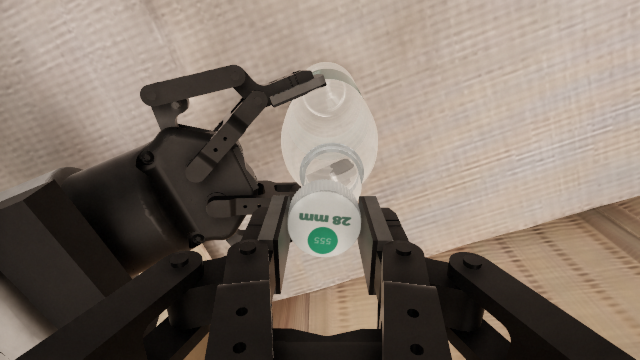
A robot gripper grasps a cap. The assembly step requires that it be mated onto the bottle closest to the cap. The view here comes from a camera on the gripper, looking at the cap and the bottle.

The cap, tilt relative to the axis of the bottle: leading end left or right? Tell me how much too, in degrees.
0.7° left
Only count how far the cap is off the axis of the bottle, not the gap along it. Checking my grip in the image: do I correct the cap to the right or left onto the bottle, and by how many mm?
Right, 4.4 mm
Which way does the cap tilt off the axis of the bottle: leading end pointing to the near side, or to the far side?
far side
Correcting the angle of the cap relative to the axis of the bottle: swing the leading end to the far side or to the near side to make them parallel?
near side
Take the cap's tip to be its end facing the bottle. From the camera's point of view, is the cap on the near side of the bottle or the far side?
The far side.
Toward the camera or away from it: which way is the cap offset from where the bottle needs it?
Away
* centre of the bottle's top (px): (332, 188)
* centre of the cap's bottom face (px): (324, 212)
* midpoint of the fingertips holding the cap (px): (323, 222)
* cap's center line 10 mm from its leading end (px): (324, 221)
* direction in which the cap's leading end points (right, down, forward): [0.00, -0.30, 0.95]
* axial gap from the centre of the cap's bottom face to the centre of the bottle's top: 7.4 mm
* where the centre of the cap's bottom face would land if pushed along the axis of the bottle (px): (323, 203)
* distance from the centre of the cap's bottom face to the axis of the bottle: 8.7 mm
